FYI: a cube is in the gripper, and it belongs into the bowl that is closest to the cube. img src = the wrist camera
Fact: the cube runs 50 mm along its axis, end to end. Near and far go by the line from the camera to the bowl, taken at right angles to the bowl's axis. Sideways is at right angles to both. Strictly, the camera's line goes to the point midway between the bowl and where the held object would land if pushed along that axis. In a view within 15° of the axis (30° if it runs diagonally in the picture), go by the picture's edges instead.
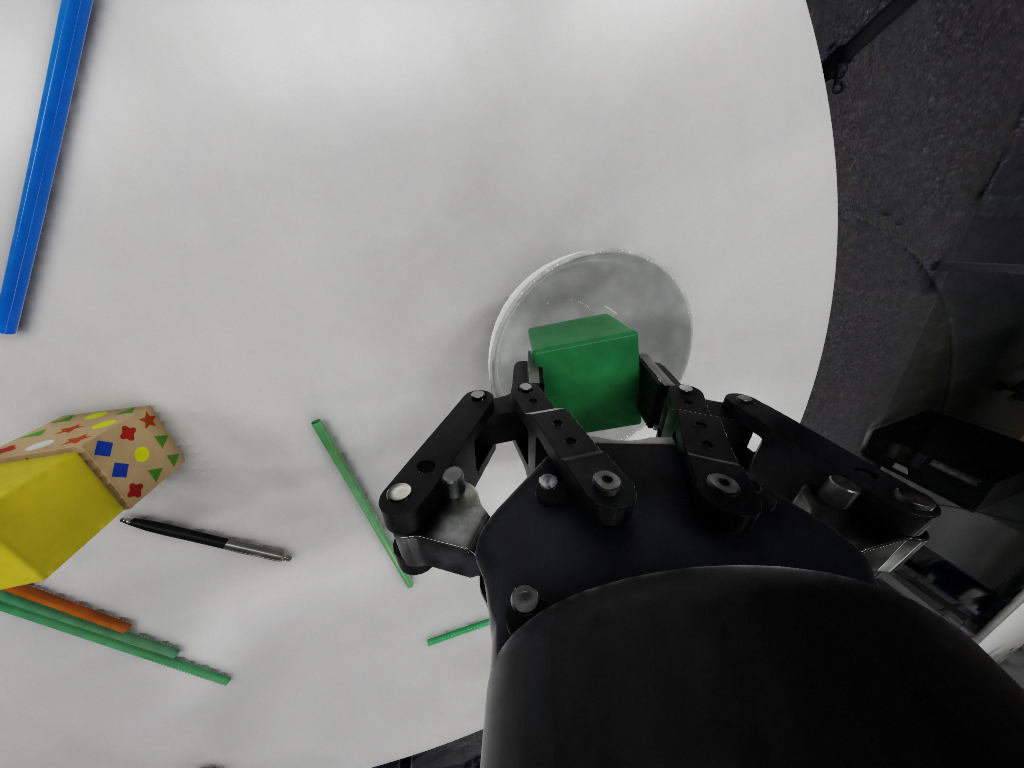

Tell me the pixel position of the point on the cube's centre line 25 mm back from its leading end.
[579, 371]

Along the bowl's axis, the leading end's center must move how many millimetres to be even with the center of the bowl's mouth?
12 mm

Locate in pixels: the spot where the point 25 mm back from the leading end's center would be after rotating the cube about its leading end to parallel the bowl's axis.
[589, 373]

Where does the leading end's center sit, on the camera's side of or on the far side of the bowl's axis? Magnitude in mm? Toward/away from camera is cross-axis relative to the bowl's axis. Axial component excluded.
27 mm to the camera's side

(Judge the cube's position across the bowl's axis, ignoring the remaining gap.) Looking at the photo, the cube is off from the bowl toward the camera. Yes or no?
Yes

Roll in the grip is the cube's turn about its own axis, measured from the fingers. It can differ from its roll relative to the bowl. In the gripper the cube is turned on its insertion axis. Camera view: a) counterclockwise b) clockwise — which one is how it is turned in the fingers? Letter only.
a

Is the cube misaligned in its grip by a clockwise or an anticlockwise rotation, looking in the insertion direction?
Anticlockwise

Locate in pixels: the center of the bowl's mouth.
[596, 367]

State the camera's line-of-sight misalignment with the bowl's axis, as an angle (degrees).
36

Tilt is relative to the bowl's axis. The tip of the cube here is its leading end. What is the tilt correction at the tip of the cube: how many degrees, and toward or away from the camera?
12° toward the camera

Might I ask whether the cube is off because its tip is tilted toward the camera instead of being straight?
No

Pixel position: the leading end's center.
[572, 358]

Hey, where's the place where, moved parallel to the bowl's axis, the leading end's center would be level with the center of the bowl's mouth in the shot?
[564, 351]

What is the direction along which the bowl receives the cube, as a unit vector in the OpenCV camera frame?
[-0.23, -0.42, 0.88]

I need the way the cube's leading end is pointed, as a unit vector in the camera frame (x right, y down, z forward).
[0.01, -0.38, 0.92]
